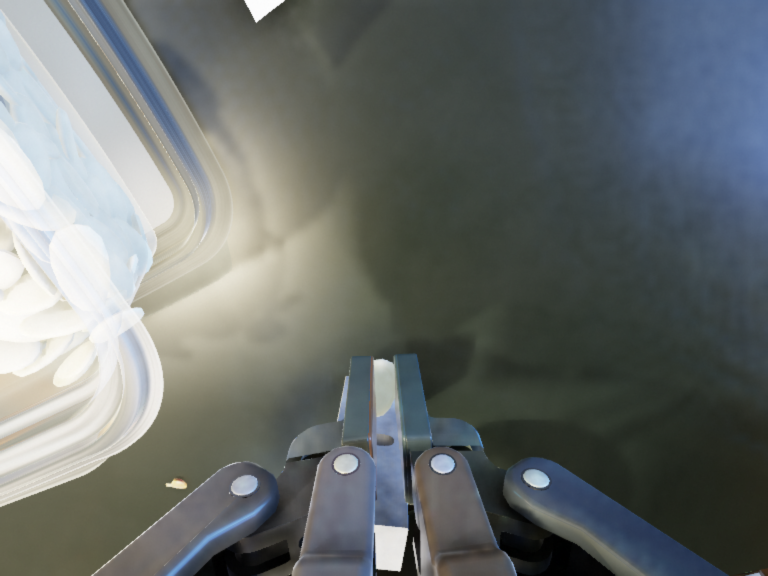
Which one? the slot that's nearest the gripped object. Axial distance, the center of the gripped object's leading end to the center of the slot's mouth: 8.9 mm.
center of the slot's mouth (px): (372, 438)
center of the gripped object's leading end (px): (375, 416)
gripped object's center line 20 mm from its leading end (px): (382, 361)
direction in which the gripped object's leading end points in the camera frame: [-0.10, 0.93, 0.36]
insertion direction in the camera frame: [-0.09, 0.88, 0.46]
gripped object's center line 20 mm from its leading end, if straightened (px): (381, 365)
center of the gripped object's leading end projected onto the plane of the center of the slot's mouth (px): (373, 437)
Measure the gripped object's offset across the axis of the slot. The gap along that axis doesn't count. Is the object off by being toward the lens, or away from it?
Away from the lens, 0.8 mm.
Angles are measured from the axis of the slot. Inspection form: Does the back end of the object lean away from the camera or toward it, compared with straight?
The back end leans 6.5° away from the camera.
